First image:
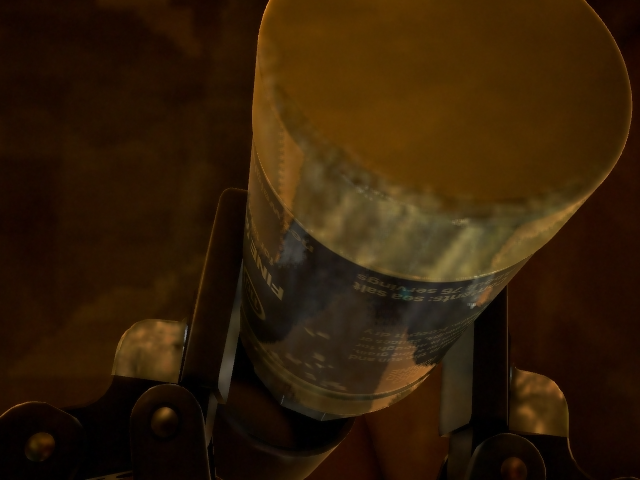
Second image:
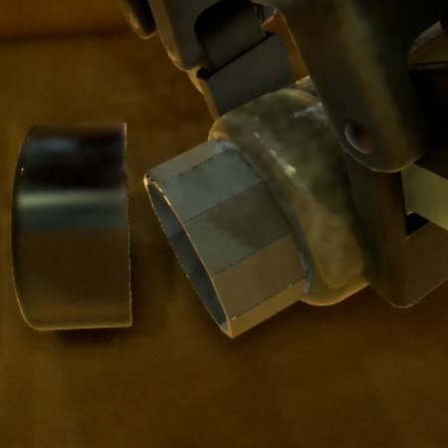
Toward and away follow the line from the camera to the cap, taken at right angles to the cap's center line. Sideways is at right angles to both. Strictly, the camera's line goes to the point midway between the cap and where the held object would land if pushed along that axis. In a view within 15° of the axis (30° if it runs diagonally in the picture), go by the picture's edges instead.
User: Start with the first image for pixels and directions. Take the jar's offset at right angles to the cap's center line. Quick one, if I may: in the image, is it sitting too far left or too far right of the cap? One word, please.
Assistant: right
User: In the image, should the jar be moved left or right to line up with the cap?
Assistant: Left
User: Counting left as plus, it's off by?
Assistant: -4.0 mm
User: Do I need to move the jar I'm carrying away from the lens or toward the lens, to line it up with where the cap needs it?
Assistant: I need to move it toward the lens.
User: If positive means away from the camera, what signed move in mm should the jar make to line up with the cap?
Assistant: -6.6 mm
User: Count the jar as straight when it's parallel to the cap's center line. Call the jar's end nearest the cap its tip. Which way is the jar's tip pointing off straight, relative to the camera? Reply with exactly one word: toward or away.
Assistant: away
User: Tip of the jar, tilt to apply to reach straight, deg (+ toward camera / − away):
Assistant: 24°
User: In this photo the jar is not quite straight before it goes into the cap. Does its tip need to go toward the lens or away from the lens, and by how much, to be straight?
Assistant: Toward the lens, 24°
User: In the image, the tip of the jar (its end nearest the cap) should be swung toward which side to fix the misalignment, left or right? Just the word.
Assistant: left
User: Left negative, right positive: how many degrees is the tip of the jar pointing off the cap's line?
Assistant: 6°
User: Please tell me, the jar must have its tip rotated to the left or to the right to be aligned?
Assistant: To the left.
